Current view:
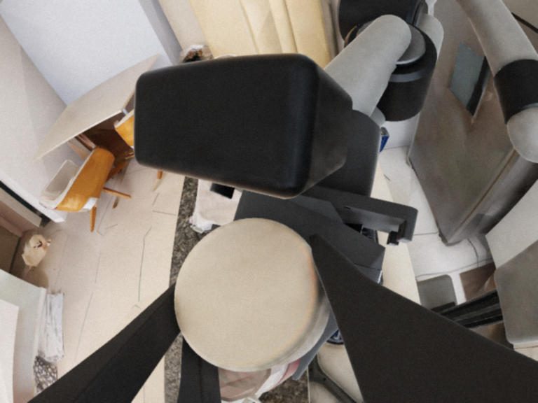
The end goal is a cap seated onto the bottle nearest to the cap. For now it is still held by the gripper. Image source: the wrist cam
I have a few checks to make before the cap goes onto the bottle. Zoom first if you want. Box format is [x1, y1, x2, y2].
[180, 123, 460, 403]
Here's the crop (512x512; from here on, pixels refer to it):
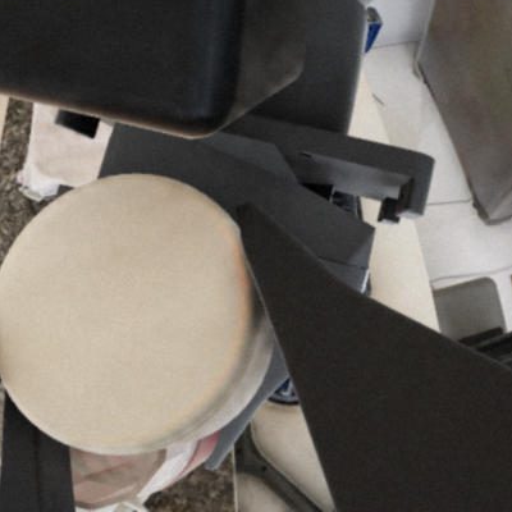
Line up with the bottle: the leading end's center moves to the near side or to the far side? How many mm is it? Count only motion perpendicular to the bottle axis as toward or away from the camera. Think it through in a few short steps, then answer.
Leading end at (158, 332), bottle at (79, 423)
Gap along the axis ≈ 4.3 mm
Pushed straight on, it lands at (164, 336)
Its miss has a component of 71.5 px to the near side
Scale that way ≈ 5.26 px/mm
Offset = 71.5 / 5.26 = 13.6 mm
Answer: Far side, 13.6 mm
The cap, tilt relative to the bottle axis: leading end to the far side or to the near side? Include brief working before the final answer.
If it were straight, the cap would be seen about 17° from end-on
It's seen about 21° from end-on
Its rear end leans 21 - 17 = 4° to the far side, so its leading end points to the near side
Answer: Near side
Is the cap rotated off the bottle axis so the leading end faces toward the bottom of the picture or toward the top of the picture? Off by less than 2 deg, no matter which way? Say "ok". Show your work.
Leading end at (158, 332)
20 mm back along its center line: (111, 307)
If it were straight, that would be at (120, 310)
The difference has a component of 2.0 px toward the top of the picture
At about 7.3 px/mm, that's 2.0 / 7.3 = 0.3 mm
Its rear end leans asin(0.3 / 20) = 1° that way, so its leading end points toward the bottom of the picture
Answer: ok
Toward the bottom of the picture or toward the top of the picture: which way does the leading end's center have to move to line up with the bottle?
Down
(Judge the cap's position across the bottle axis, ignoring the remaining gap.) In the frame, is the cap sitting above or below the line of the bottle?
Above
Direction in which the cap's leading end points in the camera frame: [0.31, 0.53, 0.79]
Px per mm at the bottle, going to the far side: 5.1
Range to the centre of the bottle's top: 8.9 cm
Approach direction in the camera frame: [0.24, 0.52, 0.82]
